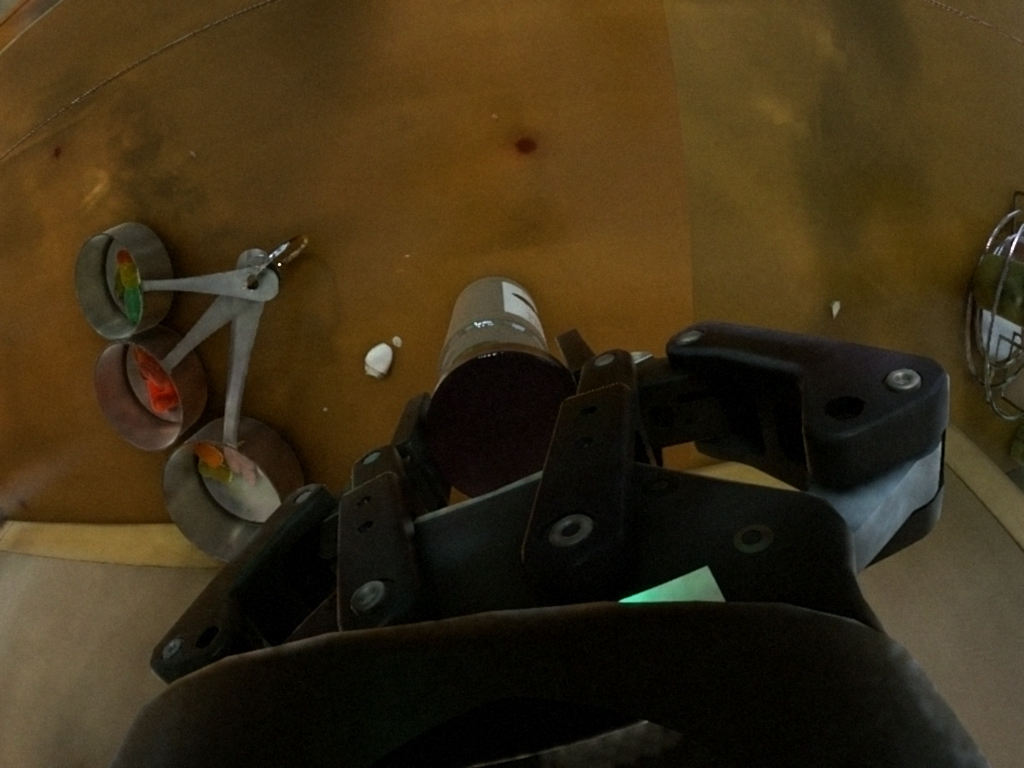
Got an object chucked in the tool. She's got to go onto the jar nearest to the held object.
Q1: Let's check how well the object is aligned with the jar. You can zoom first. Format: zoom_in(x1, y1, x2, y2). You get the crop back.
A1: zoom_in(420, 270, 700, 550)
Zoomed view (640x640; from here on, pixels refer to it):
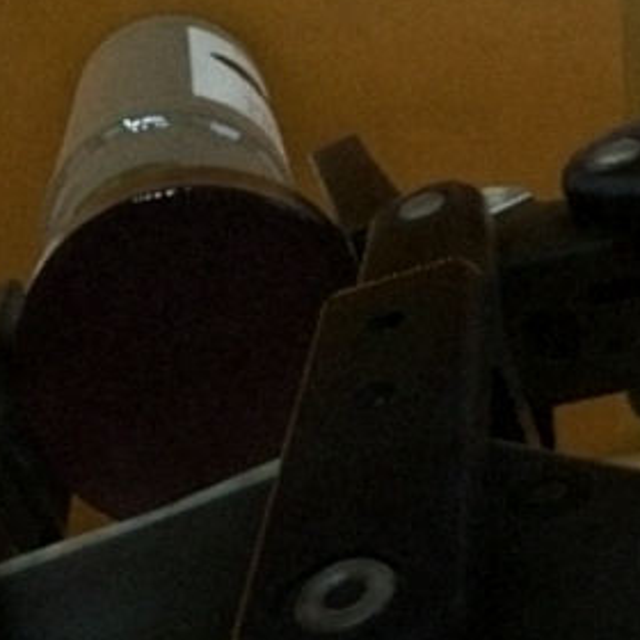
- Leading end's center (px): (201, 340)
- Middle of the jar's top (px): (172, 268)
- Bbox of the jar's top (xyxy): [44, 146, 300, 379]
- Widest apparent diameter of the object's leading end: 353 px
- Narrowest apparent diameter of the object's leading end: 331 px
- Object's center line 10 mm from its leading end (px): (200, 369)
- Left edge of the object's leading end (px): (24, 343)
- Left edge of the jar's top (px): (43, 272)
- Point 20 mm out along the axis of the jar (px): (172, 331)
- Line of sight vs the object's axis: 19.9°
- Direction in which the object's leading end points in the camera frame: [-0.01, -0.27, 0.96]
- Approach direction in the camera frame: [-0.03, -0.41, 0.91]
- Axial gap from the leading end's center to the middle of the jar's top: 29.9 mm
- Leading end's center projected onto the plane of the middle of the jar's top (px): (195, 243)

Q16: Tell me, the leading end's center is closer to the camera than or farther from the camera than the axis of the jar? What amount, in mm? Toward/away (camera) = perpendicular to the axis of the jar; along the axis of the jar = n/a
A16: Closer, 4.0 mm

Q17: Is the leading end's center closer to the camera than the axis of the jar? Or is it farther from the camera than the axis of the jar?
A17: Closer

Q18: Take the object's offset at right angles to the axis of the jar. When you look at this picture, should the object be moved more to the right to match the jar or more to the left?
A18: left

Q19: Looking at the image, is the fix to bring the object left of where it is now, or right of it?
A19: The fix is to bring it left.

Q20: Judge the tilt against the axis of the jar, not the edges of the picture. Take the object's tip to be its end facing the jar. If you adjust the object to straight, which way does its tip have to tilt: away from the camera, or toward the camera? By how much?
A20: Toward the camera, 8.6 degrees

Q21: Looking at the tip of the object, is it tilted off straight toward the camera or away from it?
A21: Away
